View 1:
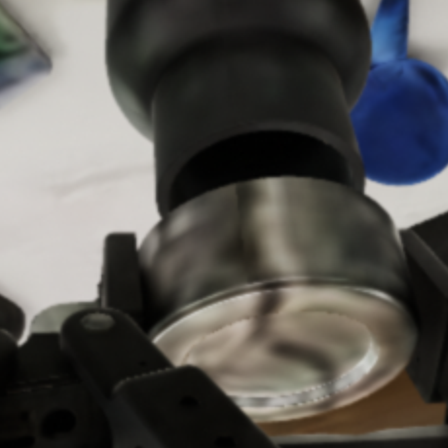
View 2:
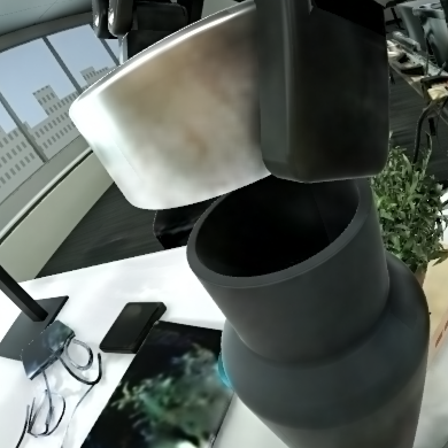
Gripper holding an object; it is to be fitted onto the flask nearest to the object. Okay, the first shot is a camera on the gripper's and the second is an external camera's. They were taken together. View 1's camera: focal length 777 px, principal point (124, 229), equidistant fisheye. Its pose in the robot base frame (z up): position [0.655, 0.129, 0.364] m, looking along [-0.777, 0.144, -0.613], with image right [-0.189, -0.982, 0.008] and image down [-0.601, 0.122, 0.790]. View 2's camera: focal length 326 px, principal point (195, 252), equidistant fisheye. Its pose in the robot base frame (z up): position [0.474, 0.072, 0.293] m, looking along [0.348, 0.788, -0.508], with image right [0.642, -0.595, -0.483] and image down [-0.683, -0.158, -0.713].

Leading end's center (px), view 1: (267, 265)
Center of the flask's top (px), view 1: (262, 197)
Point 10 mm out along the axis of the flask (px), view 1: (267, 232)
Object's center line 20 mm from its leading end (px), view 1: (279, 349)
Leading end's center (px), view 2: (238, 132)
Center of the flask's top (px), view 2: (272, 210)
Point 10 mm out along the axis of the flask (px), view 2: (256, 176)
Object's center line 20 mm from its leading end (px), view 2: (195, 51)
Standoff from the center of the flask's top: 20 mm
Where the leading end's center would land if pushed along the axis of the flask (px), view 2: (274, 204)
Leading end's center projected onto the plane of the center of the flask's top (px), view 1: (256, 191)
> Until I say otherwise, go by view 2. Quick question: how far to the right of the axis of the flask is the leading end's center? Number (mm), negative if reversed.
1
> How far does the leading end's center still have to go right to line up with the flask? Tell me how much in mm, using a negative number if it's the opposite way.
-1
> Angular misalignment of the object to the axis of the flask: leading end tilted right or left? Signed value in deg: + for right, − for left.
-1
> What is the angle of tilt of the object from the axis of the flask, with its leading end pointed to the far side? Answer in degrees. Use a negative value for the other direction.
0
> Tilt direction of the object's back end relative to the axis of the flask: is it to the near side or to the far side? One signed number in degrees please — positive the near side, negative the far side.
0
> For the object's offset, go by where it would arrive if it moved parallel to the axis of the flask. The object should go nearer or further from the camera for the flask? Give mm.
Nearer, 2 mm.
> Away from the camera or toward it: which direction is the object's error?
Away from the camera.
